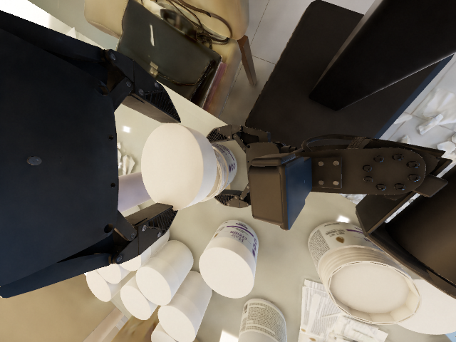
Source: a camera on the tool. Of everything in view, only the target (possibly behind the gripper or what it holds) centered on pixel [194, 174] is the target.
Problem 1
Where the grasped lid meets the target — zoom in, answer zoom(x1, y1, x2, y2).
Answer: zoom(90, 80, 250, 240)
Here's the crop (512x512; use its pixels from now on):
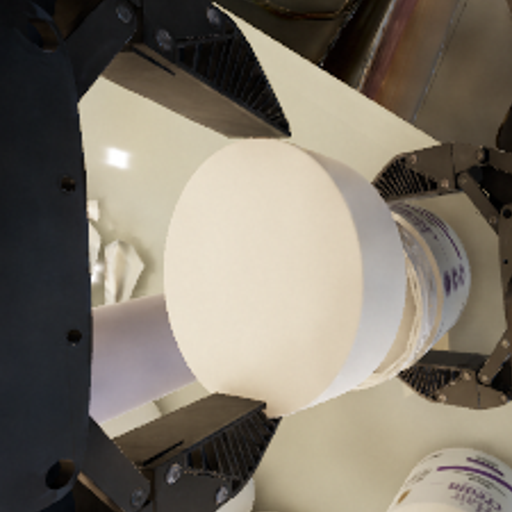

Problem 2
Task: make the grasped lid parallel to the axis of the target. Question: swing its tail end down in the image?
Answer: yes

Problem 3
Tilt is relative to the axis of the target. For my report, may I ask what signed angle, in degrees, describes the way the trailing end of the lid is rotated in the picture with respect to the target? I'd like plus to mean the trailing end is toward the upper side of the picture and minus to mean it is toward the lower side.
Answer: +10°

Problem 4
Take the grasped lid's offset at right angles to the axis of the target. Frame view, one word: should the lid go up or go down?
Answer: down

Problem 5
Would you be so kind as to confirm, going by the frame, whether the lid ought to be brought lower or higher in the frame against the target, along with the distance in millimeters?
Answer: Lower, 15.0 mm

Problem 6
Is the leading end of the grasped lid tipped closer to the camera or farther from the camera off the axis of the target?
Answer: closer

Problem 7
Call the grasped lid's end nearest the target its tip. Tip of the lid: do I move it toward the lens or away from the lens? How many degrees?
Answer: Away from the lens, 5°

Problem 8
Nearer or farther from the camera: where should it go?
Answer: farther

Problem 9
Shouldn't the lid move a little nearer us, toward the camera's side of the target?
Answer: No

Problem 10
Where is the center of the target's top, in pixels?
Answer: (334,302)

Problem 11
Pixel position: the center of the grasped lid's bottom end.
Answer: (301,278)

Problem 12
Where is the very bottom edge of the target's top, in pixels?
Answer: (365,389)

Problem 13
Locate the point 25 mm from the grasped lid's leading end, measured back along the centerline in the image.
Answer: (251,279)

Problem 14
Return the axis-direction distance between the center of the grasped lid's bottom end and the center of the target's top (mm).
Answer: 34.9 mm

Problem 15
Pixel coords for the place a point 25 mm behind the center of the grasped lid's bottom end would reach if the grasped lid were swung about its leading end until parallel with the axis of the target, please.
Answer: (259,289)

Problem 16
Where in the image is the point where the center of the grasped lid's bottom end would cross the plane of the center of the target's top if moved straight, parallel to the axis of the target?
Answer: (344,267)
